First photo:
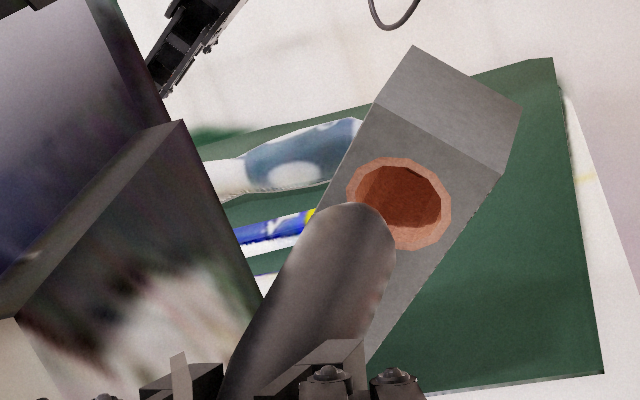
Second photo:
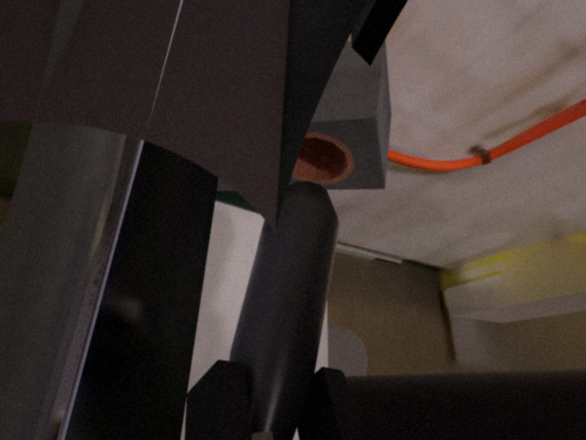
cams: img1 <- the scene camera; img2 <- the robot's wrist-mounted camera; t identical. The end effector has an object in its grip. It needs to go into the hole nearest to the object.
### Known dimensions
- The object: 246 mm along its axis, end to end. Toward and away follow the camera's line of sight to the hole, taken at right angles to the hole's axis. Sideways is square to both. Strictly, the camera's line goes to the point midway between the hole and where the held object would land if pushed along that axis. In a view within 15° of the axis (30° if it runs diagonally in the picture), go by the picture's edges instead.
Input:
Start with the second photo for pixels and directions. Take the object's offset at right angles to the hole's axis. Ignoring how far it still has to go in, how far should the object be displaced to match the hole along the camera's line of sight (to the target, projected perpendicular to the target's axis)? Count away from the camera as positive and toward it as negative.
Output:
+7.1 mm
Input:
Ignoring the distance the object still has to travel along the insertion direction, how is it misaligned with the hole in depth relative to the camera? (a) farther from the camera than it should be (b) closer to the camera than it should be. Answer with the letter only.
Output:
b
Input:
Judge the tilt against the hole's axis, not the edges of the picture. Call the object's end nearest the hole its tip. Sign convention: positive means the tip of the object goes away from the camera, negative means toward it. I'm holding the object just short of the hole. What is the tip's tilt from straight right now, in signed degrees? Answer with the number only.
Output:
-1.8
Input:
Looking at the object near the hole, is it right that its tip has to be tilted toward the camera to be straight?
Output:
No
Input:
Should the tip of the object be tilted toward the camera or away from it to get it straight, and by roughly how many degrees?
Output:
Away from the camera, 1.8°
